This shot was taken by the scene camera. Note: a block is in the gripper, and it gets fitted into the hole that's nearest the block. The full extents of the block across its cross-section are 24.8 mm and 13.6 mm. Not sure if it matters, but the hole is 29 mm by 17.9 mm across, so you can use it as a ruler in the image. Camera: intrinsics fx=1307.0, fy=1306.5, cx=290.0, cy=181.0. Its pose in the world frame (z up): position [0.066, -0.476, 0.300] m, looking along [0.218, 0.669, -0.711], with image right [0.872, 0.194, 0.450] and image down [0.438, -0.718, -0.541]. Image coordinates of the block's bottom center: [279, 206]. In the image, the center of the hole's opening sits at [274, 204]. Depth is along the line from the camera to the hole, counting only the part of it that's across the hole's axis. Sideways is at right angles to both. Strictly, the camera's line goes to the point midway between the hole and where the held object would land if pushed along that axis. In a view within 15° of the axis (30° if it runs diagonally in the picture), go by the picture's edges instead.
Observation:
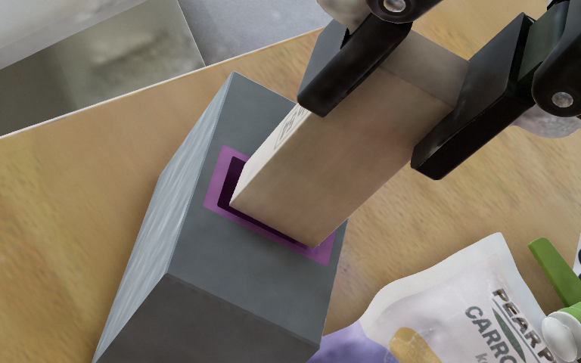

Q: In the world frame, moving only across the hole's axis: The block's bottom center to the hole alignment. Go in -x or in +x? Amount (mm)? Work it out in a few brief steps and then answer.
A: Move right ≈ -1.2 mm, along [0.95, -0.32, 0.00]
Move away from the camera ≈ 1.8 mm, along [0.32, 0.95, 0.00]
x: -1.2 × 0.95 + 1.8 × 0.32 = -0.6 mm
Final answer: -x, 0.6 mm

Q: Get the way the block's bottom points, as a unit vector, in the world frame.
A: [0.01, 0.16, -0.99]

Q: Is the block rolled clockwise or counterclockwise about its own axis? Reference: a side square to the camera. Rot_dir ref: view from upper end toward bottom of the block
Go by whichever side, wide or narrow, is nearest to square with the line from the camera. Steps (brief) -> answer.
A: Across its bottom, its midline runs from [236, 184] to [321, 228]
Square to the camera, that would run from [244, 172] to [314, 240]
So it's rolled about 20° counterclockwise
Final answer: counterclockwise

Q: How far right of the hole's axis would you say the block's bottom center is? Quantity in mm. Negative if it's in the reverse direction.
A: 1.2

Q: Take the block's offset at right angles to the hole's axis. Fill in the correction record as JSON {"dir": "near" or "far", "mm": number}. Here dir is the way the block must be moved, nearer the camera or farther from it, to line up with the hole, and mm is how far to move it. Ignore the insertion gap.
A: {"dir": "far", "mm": 1.8}

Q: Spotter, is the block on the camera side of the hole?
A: Yes

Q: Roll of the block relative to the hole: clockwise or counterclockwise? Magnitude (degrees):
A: clockwise, 2°

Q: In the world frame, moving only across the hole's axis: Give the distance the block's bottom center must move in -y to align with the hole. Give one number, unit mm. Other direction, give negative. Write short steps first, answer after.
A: Move right ≈ -1.2 mm, along [0.95, -0.32, 0.00]
Move away from the camera ≈ 1.8 mm, along [0.32, 0.95, 0.00]
y: -1.2 × -0.32 + 1.8 × 0.95 = 2.1 mm
Final answer: -2.1

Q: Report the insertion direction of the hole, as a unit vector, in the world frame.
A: [0.00, 0.00, -1.00]

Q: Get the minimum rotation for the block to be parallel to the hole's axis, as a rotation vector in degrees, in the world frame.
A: [-9, 1, 0]

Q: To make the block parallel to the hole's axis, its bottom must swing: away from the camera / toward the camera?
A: toward

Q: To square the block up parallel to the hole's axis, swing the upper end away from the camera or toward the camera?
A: away

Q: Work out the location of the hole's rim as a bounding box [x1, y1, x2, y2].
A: [216, 155, 329, 255]

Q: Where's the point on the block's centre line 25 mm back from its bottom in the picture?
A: [320, 164]

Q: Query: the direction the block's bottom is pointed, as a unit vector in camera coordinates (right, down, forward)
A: [-0.40, 0.43, 0.81]

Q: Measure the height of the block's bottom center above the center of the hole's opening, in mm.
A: 2.5 mm

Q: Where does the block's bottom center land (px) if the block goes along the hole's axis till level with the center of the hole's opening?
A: [274, 211]

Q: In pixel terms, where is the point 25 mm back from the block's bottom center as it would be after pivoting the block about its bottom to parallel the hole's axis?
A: [325, 152]

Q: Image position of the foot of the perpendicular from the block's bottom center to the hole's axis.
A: [278, 199]
